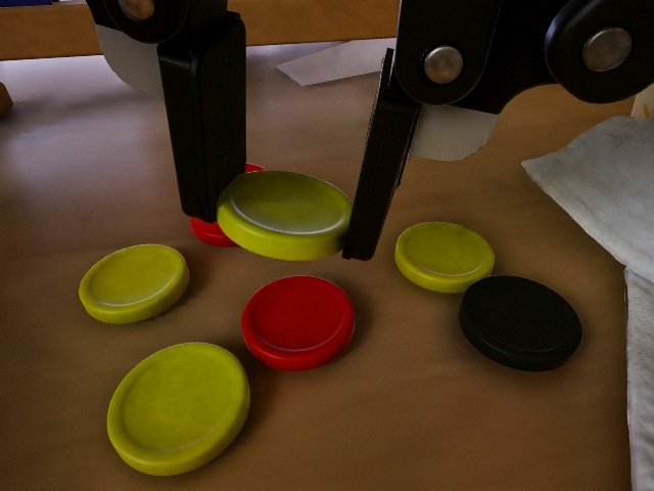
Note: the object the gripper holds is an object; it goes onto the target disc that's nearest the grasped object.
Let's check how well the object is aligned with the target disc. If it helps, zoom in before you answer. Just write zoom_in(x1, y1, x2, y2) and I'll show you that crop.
zoom_in(180, 150, 450, 420)
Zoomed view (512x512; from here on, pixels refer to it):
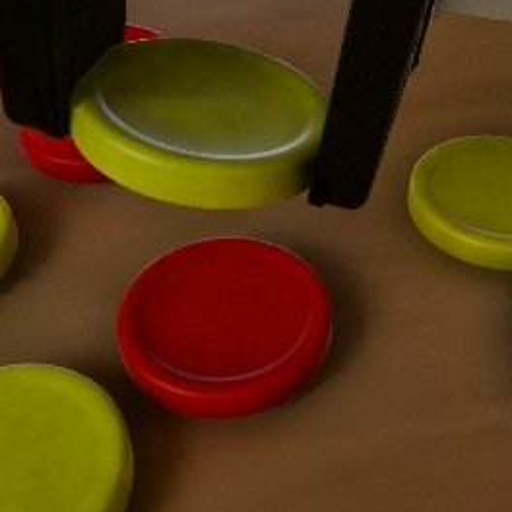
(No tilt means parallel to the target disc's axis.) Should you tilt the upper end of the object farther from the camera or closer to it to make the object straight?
closer
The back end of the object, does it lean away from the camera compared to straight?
Yes
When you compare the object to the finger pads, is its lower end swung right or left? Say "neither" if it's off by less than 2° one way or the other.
neither
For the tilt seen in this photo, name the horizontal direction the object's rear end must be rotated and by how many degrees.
Left, 12°
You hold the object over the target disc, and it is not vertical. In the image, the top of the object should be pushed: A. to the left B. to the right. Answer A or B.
A
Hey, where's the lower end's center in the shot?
(202, 134)
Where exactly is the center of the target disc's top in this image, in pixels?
(224, 307)
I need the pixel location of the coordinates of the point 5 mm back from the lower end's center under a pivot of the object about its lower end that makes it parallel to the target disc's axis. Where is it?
(199, 99)
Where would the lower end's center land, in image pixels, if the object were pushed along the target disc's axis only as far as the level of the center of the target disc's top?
(218, 308)
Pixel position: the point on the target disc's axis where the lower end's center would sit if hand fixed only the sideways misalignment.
(209, 133)
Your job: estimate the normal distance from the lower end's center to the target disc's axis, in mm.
0.8
